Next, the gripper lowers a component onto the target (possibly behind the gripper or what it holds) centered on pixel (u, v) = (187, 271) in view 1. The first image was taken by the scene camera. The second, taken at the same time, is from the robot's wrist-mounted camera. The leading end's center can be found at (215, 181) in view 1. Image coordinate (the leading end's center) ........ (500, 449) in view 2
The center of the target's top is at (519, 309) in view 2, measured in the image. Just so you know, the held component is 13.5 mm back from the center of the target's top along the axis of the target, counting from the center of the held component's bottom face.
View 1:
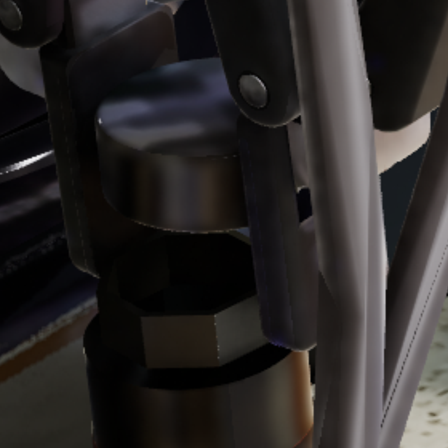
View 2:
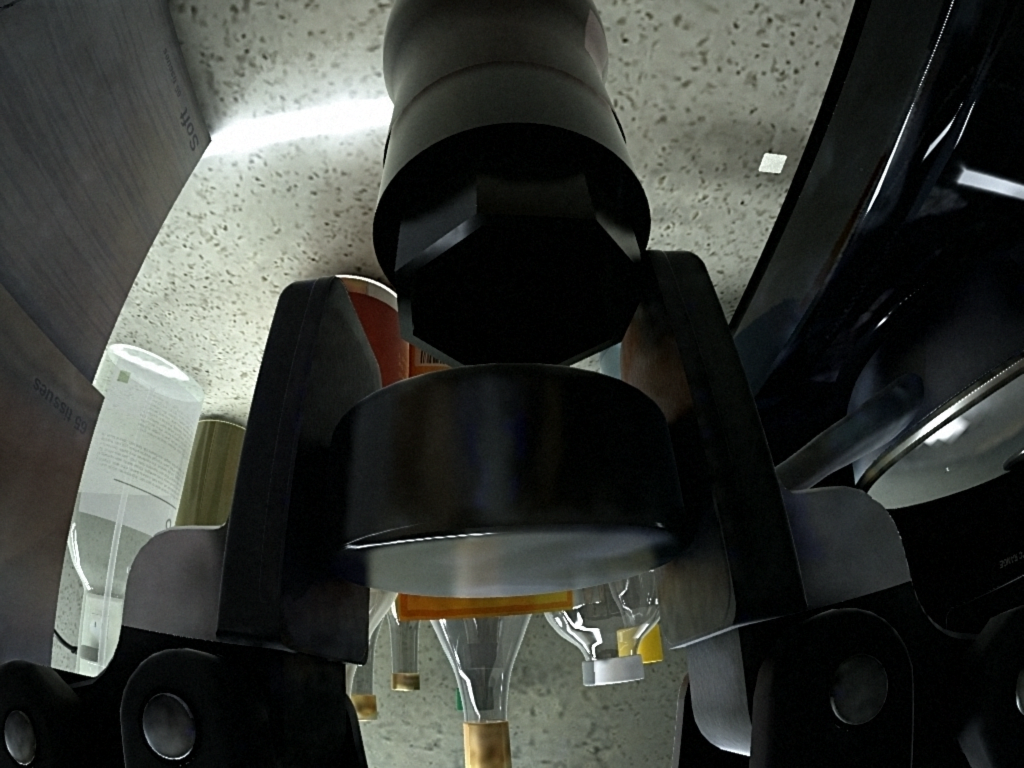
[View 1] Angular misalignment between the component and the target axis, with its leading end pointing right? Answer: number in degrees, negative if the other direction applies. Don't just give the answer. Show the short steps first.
Leading end at (215, 181)
10 mm back along its center line: (210, 118)
If it were straight, that would be at (209, 119)
The difference has a component of 0.9 px right
At about 7.08 px/mm, that's 0.9 / 7.08 = 0.1 mm
Its tail end leans asin(0.1 / 10) = 1° that way, so its leading end points left
Final answer: -1

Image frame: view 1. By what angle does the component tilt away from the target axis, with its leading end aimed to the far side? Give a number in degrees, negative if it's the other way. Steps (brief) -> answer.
Leading end at (215, 181)
10 mm back along its center line: (210, 118)
If it were straight, that would be at (209, 119)
The difference has a component of 0.3 px to the far side
At about 3.13 px/mm, that's 0.3 / 3.13 = 0.1 mm
Its tail end leans asin(0.1 / 10) = 1° that way, so its leading end points to the near side
Final answer: -1

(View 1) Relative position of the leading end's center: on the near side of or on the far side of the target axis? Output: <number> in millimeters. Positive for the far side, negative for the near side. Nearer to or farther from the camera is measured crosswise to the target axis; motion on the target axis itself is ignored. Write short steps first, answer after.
View 1: leading end at (215, 181), target at (187, 271)
View 2: leading end at (500, 449), target at (519, 309)
Let g be the gap along the axis, d the offset away from view 1's camera, and s the offset to the right in view 1
s ≈ 5.4 mm
In view 1 it looks 12.4 mm out along the axis: 0.87 g + 0.48 d = 12.4
In view 2 it looks -3.1 mm across the axis (right is positive): 0.69 d - 0.72 s = -3.1
Solving: g = 13.6 mm, d = 1.1 mm
Final answer: 1.1
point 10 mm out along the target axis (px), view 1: (181, 211)
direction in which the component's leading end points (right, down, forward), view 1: [0.05, 0.88, 0.47]
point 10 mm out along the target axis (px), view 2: (526, 392)
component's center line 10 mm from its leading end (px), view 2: (505, 549)
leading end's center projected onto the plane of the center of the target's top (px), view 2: (494, 337)
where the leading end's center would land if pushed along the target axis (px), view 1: (224, 264)
